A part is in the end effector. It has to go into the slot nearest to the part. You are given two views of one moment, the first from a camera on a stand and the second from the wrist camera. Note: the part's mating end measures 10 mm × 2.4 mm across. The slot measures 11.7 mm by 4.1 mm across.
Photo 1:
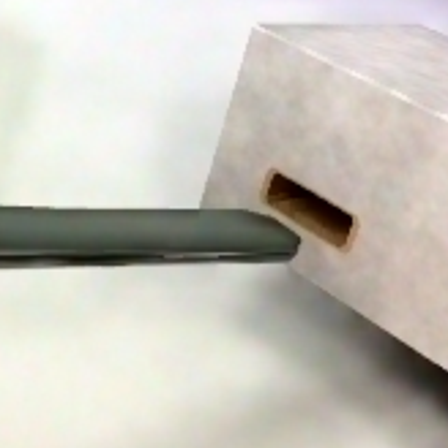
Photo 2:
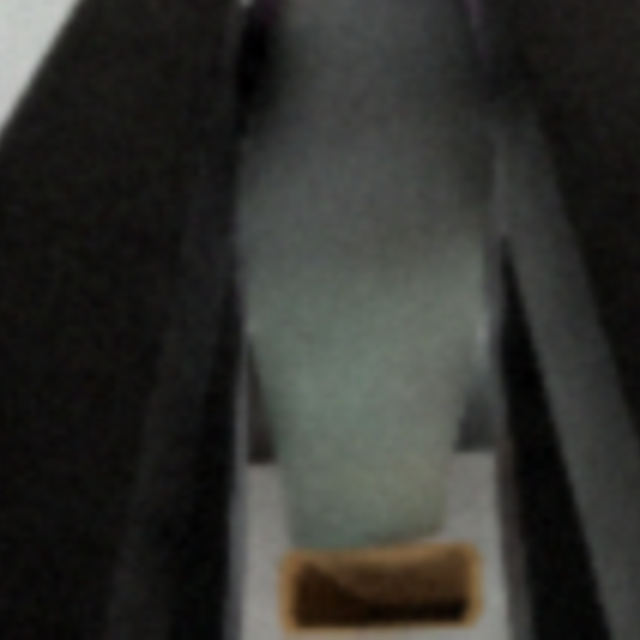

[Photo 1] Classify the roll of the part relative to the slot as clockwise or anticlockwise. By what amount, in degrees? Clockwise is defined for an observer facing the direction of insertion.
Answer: anticlockwise, 4 deg

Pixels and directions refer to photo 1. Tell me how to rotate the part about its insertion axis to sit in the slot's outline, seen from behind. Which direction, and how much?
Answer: Clockwise, 4 degrees

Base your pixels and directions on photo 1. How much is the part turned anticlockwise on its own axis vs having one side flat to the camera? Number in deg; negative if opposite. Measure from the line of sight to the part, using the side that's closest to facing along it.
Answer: -25

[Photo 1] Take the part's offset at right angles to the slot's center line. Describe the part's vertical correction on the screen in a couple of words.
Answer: Move it up

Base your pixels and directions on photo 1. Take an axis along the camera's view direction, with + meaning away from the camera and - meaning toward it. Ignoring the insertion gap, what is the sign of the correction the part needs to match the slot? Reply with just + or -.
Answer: -

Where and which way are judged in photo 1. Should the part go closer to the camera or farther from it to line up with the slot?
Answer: Closer

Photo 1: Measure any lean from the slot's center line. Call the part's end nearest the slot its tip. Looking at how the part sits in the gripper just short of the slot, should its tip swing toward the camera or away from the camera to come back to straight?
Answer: Its tip should swing 12° away from the camera.

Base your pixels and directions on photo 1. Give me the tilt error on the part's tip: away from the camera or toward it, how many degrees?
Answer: Toward the camera, 12°
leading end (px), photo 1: (284,235)
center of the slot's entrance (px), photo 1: (307,209)
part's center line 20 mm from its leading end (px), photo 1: (124,233)
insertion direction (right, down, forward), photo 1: [0.72, -0.12, 0.68]
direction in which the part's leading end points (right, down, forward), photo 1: [0.86, 0.02, 0.51]
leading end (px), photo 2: (365,529)
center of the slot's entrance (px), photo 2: (379,588)
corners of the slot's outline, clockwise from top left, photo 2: (292,556), (467,547), (469,622), (291,630)
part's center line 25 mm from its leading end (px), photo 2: (365,450)
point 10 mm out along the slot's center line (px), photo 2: (338,559)
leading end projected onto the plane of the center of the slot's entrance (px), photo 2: (377,538)
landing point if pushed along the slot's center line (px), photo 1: (301,231)

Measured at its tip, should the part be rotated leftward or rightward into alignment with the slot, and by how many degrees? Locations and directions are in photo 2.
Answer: Rightward, 15°

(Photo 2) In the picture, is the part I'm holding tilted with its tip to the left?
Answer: Yes
